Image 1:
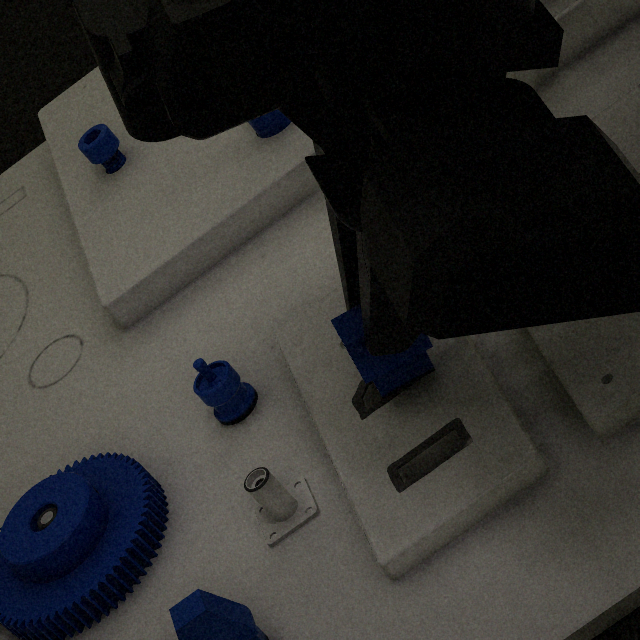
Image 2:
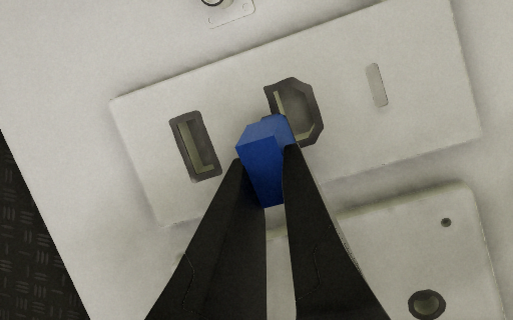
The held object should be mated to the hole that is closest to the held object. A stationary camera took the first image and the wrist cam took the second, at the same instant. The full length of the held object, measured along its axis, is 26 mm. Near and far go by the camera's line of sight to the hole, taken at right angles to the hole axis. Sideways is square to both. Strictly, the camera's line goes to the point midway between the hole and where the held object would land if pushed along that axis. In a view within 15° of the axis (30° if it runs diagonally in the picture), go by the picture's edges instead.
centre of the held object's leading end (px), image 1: [404, 376]
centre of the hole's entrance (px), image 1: [388, 381]
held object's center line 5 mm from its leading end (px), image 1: [398, 364]
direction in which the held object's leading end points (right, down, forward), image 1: [0.36, 0.65, 0.66]
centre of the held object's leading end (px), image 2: [281, 136]
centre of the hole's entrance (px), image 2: [295, 113]
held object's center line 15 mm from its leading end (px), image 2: [274, 156]
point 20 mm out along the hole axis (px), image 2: [291, 125]
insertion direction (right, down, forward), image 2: [0.14, -0.27, 0.95]
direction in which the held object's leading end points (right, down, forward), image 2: [0.19, -0.45, 0.87]
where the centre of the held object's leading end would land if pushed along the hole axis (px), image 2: [282, 134]
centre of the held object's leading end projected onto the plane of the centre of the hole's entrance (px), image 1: [410, 383]

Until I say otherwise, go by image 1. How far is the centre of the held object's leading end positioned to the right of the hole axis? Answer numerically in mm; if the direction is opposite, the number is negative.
4

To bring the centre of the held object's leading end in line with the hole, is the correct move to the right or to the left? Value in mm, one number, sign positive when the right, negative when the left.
-4

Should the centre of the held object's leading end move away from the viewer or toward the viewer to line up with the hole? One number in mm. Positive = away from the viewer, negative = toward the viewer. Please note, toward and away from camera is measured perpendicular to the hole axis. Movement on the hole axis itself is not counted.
7

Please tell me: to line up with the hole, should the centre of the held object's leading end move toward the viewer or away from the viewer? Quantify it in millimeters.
7 mm away

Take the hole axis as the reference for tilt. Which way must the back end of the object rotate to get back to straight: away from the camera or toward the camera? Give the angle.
Away from the camera, 8°

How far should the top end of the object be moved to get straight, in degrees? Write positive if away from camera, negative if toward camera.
+8°

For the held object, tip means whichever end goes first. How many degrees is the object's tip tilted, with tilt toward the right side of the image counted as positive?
-9°

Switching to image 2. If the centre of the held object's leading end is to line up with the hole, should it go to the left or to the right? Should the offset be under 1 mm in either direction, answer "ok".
right

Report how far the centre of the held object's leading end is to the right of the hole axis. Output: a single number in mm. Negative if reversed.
-4

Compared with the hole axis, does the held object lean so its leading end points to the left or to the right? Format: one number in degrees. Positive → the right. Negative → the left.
3

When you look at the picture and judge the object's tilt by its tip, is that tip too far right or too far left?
The tip is too far right.
